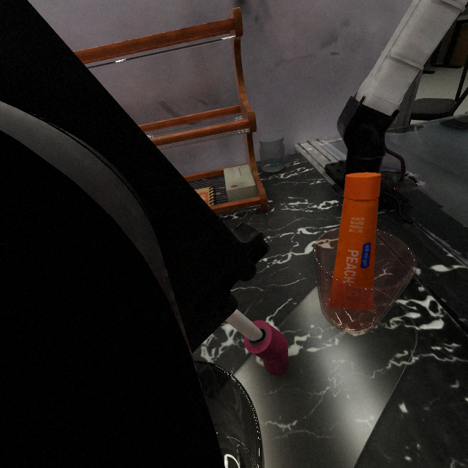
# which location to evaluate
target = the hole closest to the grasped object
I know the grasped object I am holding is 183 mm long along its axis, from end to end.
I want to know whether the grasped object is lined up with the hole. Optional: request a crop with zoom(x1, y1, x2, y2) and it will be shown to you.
zoom(210, 270, 310, 370)
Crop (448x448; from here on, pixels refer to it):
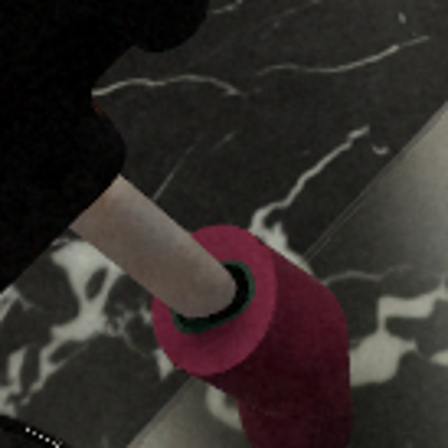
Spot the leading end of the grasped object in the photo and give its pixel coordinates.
[218, 305]
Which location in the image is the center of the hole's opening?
[211, 296]
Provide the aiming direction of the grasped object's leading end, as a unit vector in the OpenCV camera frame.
[0.58, 0.66, 0.47]
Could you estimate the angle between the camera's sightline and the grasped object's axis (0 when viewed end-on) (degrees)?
41°
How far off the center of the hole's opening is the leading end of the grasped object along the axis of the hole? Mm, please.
2.3 mm
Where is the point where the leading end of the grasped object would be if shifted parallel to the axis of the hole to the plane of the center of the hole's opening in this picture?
[224, 309]
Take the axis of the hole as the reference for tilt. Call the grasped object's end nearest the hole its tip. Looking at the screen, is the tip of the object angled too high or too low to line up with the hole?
Too low
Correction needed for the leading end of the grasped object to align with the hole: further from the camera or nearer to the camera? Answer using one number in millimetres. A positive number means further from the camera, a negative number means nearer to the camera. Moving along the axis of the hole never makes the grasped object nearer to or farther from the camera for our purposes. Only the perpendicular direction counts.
+3.9
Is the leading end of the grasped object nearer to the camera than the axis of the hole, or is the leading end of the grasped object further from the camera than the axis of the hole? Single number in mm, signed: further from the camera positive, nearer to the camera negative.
-3.9
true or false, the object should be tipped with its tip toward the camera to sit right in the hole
false
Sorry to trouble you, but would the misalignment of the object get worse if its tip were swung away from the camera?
No
